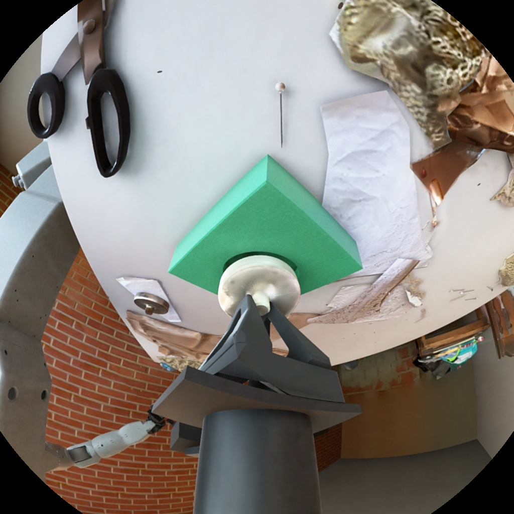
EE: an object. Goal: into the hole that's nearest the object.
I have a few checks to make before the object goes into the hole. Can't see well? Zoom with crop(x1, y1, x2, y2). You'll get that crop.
crop(180, 190, 350, 360)
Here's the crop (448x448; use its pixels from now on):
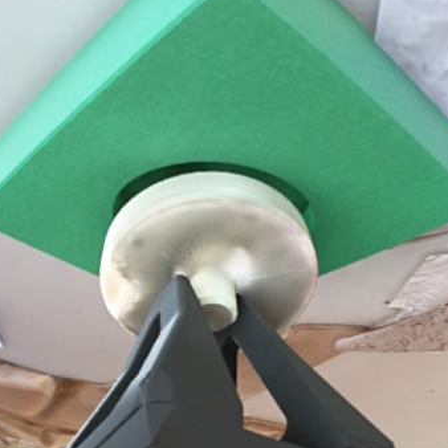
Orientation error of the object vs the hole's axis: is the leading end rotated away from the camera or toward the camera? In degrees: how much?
23° away
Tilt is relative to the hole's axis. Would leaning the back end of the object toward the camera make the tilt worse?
Yes
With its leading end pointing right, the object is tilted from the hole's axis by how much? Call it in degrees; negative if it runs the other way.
-5
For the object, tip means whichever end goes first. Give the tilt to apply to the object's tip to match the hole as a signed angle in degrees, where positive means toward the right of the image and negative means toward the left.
+5°
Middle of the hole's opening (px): x=212, y=224
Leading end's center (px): x=208, y=259
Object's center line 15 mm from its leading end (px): x=210, y=289
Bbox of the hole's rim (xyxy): [112, 161, 314, 270]
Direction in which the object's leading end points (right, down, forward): [-0.03, -0.50, 0.86]
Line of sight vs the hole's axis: 58°
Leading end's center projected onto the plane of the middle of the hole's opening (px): x=210, y=222
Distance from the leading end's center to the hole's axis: 1.1 mm
